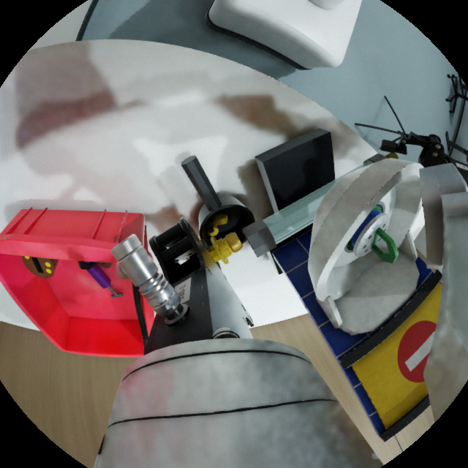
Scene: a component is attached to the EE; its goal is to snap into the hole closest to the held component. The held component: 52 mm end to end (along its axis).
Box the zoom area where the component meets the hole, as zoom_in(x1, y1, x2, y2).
zoom_in(180, 180, 280, 280)
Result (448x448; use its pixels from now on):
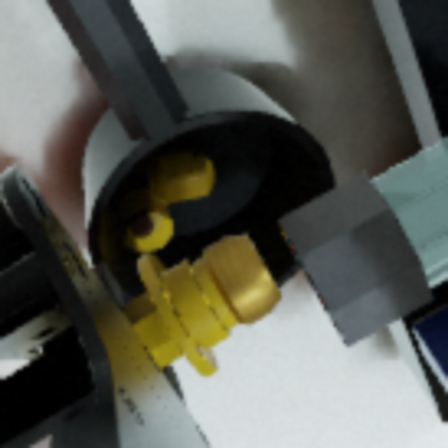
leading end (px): (265, 265)
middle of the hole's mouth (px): (311, 283)
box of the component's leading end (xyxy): [245, 231, 284, 299]
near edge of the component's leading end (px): (264, 264)
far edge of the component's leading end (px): (265, 266)
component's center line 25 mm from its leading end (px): (159, 326)
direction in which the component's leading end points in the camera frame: [0.87, -0.50, -0.02]
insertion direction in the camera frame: [0.87, -0.49, -0.03]
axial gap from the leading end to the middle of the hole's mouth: 6 mm
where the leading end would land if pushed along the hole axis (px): (292, 250)
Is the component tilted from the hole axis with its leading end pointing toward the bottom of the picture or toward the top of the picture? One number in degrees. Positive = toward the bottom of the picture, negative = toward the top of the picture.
-1
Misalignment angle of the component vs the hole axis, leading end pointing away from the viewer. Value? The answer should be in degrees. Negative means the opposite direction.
1
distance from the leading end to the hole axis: 8 mm
